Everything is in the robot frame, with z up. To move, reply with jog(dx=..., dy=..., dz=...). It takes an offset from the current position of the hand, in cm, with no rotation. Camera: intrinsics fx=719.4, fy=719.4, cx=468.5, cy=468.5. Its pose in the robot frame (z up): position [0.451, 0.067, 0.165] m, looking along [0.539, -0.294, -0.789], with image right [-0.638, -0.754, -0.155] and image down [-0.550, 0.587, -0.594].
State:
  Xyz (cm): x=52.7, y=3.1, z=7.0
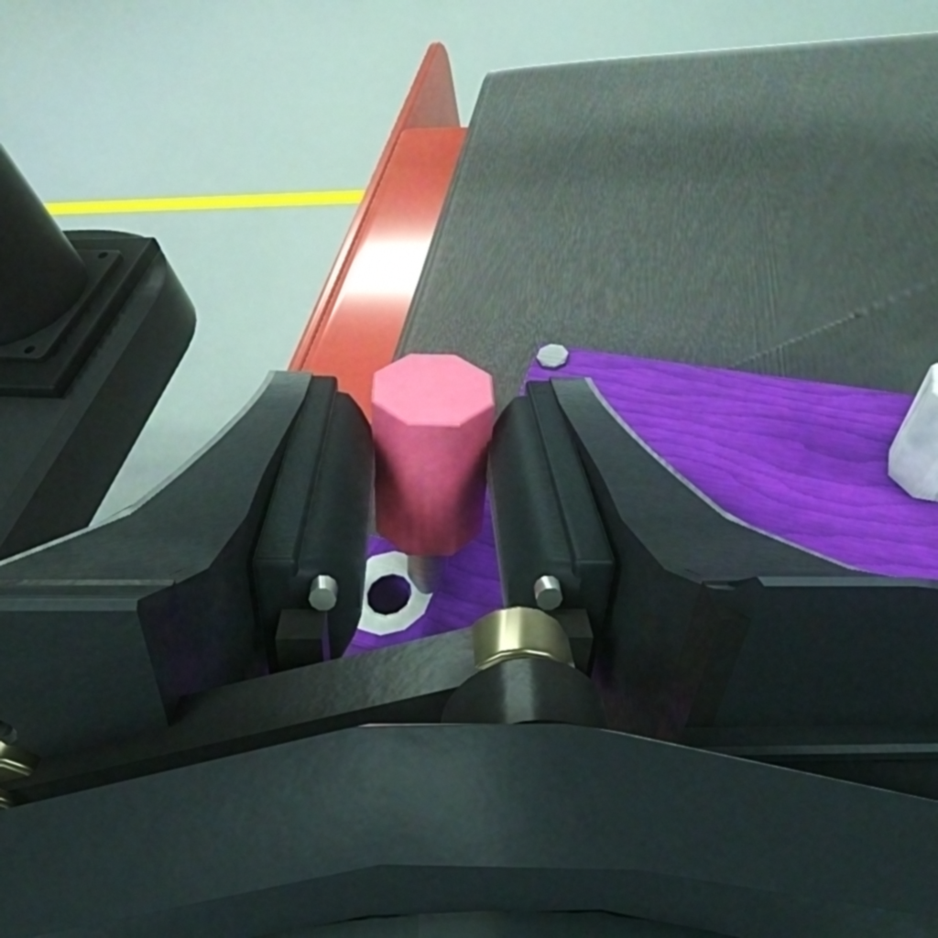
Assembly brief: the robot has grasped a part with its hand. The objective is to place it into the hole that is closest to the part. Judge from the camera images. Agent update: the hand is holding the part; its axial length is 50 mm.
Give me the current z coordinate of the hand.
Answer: 7.0

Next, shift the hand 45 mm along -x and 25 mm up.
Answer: jog(dx=-4.5, dy=0.0, dz=2.5)

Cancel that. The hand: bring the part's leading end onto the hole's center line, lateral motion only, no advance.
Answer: jog(dx=0.8, dy=0.6, dz=0.0)
